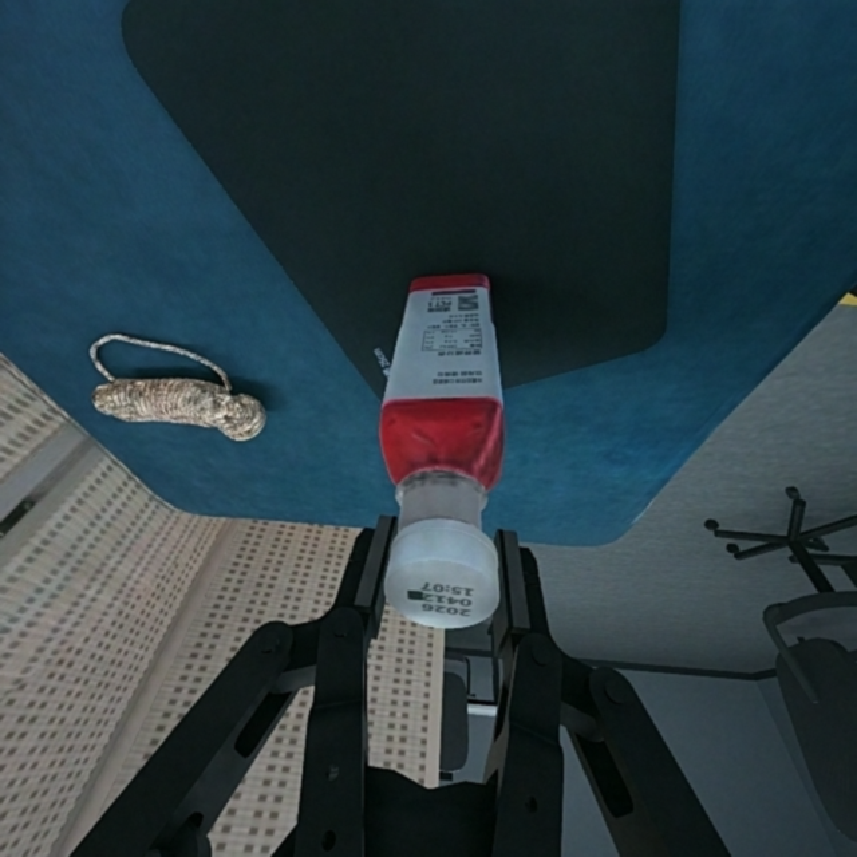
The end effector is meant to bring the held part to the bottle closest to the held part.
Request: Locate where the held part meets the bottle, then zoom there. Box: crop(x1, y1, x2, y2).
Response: crop(360, 470, 560, 670)
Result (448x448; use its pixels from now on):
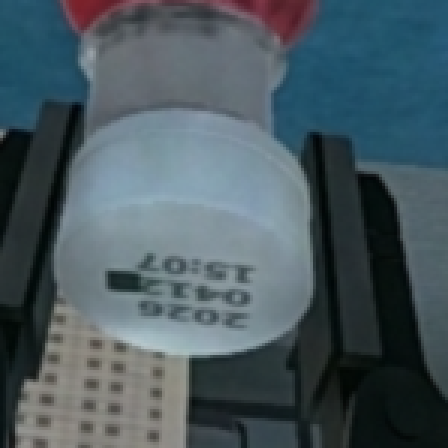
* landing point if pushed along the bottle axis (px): (189, 141)
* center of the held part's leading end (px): (187, 192)

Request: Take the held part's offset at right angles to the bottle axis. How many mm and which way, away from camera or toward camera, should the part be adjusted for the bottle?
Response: 3 mm away from the camera.

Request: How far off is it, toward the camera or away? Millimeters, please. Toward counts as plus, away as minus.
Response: +3 mm
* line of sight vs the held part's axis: 53°
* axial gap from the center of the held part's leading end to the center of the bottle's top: 9 mm

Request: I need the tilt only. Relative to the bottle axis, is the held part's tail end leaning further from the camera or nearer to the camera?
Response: nearer

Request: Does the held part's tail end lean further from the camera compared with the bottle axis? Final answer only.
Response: no
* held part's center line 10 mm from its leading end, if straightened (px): (184, 254)

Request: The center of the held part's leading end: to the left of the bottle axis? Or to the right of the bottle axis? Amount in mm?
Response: 2 mm right

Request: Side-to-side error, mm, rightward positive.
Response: 2 mm
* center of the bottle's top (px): (177, 147)
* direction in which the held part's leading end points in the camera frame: [0.10, -0.53, 0.84]
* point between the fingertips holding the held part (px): (189, 174)
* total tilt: 15°
